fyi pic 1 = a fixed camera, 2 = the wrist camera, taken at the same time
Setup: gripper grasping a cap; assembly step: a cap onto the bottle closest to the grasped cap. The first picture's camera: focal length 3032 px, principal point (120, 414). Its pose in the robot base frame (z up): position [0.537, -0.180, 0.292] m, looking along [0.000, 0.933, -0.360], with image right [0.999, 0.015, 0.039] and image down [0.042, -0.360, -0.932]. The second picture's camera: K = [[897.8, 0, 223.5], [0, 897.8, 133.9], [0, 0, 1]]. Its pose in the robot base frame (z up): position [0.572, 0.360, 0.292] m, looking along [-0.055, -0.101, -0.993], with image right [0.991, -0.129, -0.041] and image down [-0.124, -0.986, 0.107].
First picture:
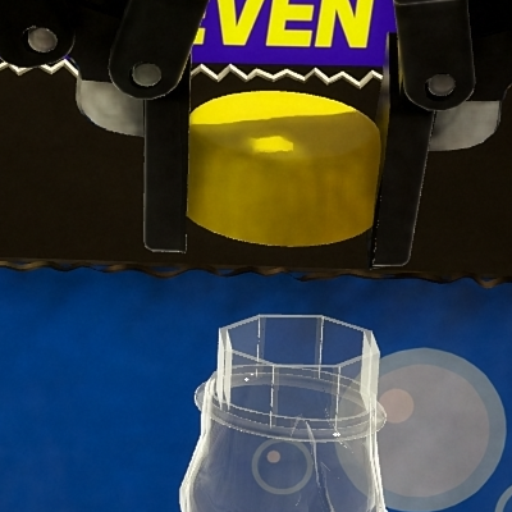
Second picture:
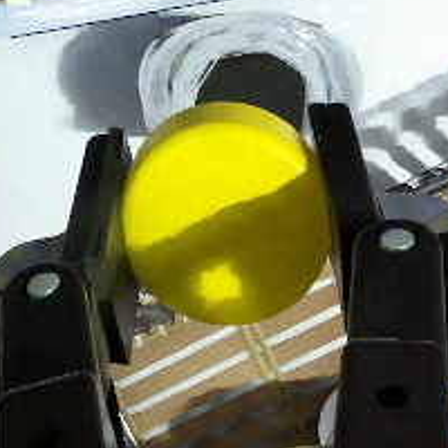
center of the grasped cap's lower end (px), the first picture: (278, 206)

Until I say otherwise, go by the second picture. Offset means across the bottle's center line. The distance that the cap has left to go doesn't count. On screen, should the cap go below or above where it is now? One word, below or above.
above

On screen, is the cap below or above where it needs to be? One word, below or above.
below
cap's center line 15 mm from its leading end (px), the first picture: (283, 128)
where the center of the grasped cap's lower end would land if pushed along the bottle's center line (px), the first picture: (269, 361)

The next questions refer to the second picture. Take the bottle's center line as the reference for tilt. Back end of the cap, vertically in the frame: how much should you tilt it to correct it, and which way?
7.3°, up

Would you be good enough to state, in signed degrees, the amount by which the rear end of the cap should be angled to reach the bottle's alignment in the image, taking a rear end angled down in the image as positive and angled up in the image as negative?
-7.3°
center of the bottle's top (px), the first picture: (298, 340)
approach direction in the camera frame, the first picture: [-0.04, 0.93, 0.36]
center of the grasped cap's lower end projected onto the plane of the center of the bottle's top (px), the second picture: (232, 174)
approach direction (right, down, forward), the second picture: [0.04, -0.11, 0.99]
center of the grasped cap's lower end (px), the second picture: (227, 198)
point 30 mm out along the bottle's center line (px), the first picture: (308, 183)
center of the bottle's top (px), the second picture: (252, 114)

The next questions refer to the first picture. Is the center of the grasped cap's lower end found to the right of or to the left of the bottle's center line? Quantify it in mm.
left, 5 mm

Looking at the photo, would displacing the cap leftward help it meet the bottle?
No
